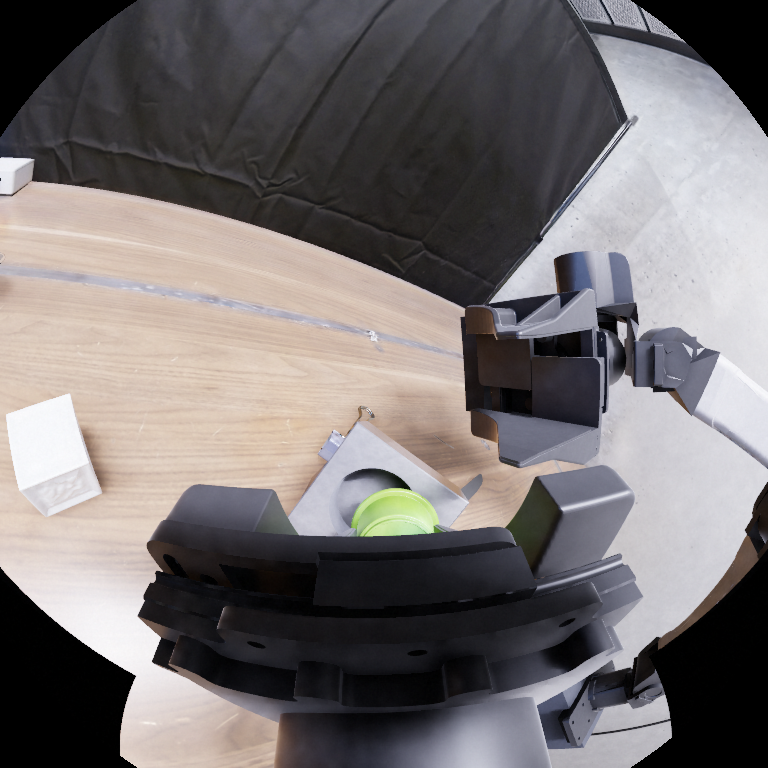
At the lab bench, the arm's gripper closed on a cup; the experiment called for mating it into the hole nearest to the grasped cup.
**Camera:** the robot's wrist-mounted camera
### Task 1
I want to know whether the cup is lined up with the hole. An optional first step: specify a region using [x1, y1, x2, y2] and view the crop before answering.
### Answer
[300, 410, 520, 630]
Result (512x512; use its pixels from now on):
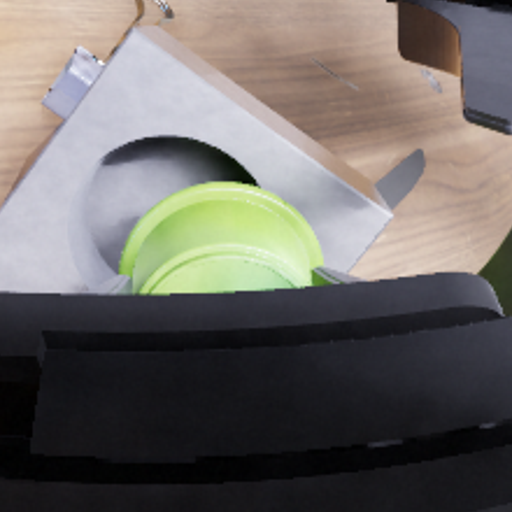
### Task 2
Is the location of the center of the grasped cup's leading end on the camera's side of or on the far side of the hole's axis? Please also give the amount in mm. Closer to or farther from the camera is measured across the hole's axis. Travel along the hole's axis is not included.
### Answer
far side, 6 mm
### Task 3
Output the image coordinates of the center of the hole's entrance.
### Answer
[169, 236]
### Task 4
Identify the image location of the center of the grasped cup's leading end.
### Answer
[221, 277]
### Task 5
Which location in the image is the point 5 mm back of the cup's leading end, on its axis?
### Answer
[222, 285]
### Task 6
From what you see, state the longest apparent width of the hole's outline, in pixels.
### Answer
208 px
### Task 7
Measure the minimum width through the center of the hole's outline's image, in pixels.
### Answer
192 px
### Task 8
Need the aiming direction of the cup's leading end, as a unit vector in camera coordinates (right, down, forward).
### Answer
[0.00, 0.10, 1.00]
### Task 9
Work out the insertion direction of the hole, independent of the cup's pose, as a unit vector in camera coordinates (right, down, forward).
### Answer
[0.09, 0.11, 0.99]
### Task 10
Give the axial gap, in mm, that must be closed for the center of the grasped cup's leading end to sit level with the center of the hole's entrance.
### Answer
3 mm
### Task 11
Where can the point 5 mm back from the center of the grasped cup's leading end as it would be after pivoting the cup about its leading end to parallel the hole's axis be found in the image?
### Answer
[220, 284]
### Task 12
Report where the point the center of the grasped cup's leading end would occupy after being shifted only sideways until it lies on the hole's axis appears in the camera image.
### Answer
[167, 240]
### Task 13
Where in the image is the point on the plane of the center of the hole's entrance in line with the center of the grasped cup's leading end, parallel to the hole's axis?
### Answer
[222, 273]
